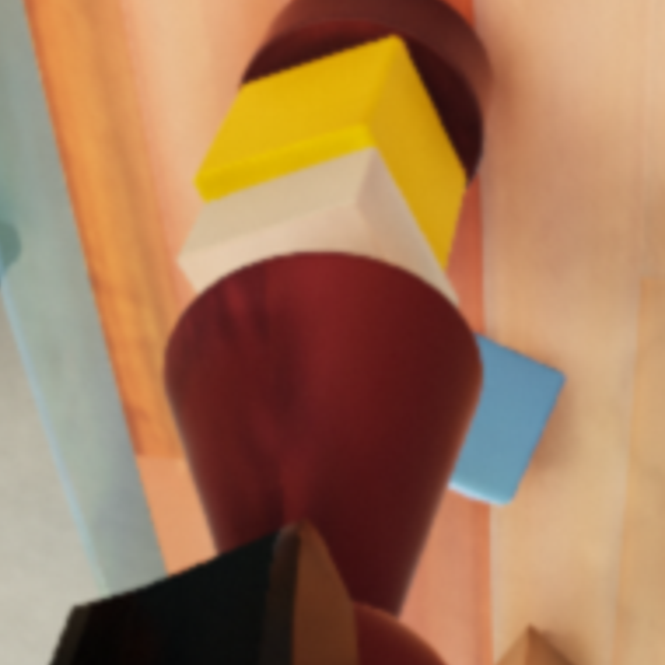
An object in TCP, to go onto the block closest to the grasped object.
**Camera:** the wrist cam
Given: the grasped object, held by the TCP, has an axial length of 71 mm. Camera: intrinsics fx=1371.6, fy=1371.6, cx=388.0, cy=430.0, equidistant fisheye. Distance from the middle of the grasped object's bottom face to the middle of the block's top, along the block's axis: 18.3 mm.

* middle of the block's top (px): (310, 311)
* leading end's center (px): (322, 373)
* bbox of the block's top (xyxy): [171, 199, 448, 408]
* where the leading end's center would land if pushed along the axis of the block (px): (351, 284)

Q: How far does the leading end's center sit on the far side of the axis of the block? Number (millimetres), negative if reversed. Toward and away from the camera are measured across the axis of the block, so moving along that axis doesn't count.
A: -6.9

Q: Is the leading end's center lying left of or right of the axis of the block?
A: right

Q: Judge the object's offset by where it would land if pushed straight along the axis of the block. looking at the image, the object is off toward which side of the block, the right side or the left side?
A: the right side
